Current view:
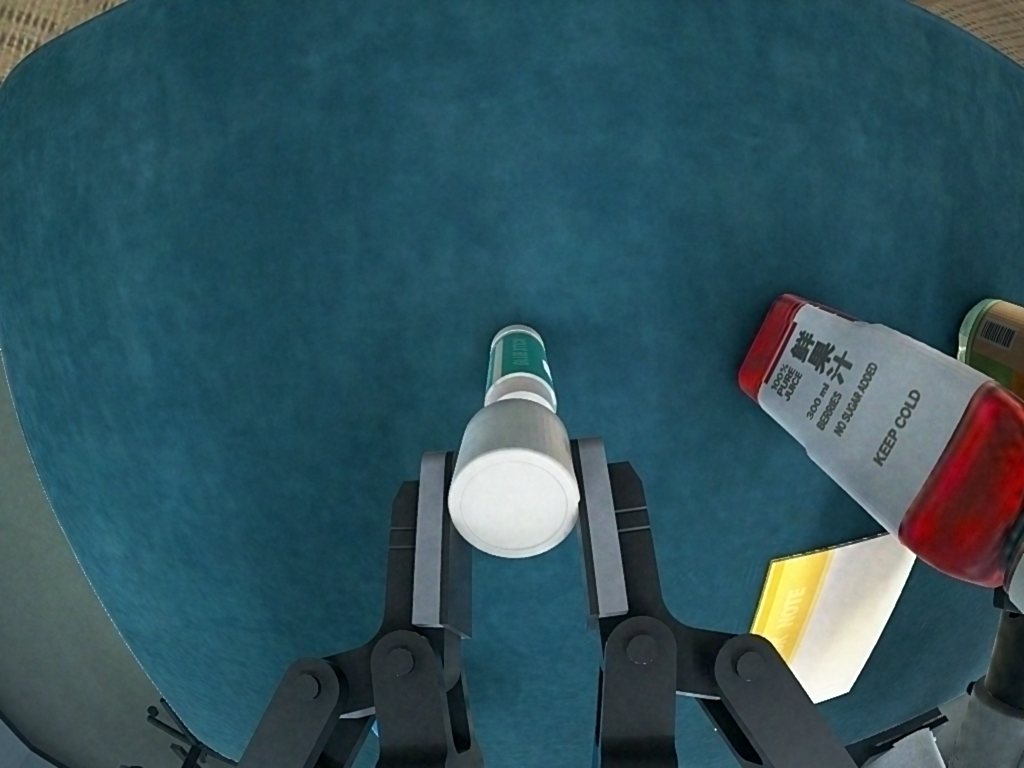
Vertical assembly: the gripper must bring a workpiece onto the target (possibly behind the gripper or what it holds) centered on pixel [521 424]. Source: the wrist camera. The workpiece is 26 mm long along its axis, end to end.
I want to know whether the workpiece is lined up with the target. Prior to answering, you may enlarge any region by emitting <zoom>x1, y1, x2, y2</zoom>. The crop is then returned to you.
<zoom>350, 250, 650, 550</zoom>
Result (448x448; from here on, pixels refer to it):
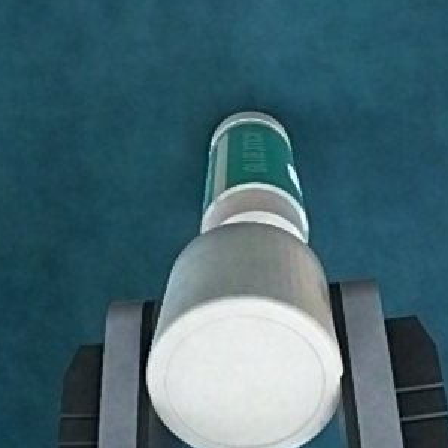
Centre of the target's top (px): (256, 260)
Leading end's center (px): (247, 295)
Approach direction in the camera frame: [0.00, -0.34, 0.94]
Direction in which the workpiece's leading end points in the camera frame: [0.02, -0.32, 0.95]
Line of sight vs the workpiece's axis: 26°
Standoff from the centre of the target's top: 36.5 mm
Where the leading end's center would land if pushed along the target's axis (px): (246, 212)
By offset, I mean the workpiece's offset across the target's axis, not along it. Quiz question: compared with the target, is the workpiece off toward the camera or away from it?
Toward it
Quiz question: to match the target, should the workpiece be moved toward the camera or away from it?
Away from it
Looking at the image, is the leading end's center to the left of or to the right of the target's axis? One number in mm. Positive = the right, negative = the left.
-1.7
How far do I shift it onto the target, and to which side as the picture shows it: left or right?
1.7 mm to the right
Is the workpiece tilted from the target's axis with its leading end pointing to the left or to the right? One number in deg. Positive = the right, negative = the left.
1
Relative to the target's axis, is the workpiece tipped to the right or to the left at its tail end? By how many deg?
Left, 1°
